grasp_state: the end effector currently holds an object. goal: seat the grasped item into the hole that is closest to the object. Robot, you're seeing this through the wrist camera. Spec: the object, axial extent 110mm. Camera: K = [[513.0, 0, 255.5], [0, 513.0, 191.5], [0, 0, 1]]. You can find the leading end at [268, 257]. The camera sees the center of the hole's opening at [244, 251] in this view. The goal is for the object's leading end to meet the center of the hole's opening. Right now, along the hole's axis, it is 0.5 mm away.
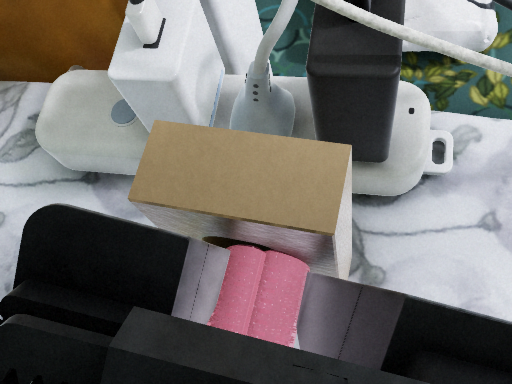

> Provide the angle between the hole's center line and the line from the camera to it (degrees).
77°

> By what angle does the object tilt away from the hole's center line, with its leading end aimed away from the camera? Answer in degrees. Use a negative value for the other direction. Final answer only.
1

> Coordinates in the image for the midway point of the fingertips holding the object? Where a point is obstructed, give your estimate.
[270, 274]

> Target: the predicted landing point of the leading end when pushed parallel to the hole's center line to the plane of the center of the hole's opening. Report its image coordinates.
[268, 256]

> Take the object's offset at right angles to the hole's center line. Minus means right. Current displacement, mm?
-7.9 mm

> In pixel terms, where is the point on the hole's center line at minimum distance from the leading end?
[244, 253]

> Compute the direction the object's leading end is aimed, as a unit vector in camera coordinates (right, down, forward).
[0.24, -0.90, 0.36]

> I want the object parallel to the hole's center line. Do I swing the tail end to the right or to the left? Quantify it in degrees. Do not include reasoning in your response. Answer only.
right, 1°

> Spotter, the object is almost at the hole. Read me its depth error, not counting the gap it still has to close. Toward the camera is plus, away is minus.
+2.1 mm
